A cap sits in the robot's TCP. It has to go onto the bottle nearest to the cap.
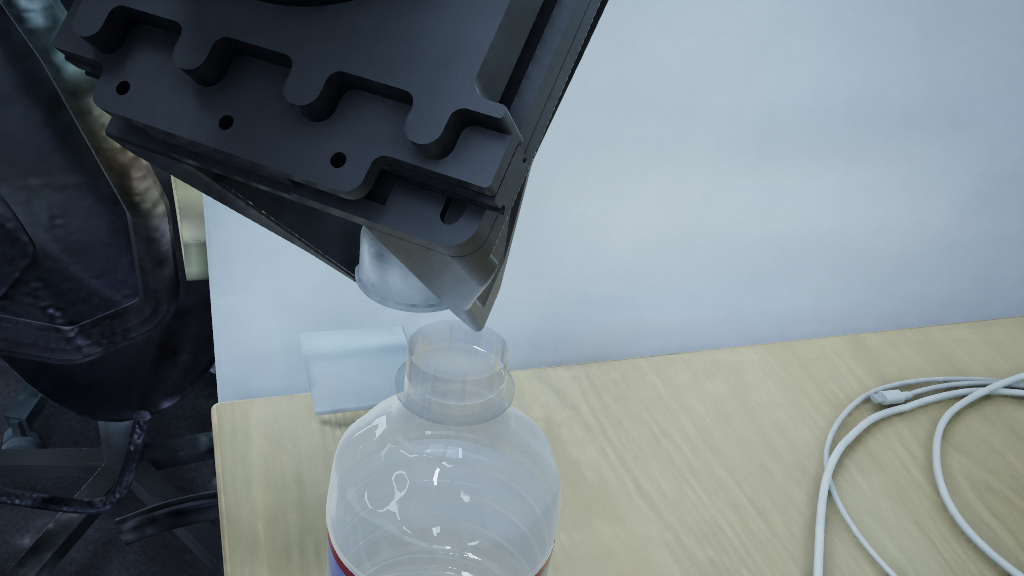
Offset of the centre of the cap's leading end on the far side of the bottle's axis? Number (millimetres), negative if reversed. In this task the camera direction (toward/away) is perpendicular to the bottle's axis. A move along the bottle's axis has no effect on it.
-5
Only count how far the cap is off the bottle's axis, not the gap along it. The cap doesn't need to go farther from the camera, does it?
Yes, it does.
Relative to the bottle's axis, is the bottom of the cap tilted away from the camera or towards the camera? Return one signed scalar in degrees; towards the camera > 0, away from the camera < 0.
-2
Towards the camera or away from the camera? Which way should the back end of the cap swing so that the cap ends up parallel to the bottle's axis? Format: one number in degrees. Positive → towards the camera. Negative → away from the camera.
-2
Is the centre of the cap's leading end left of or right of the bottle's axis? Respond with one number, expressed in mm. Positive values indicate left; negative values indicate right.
11
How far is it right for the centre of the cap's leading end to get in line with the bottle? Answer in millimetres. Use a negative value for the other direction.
11
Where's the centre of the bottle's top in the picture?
[458, 347]
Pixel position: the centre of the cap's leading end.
[418, 276]
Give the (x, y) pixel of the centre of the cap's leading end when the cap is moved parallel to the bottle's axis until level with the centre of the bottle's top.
[413, 356]
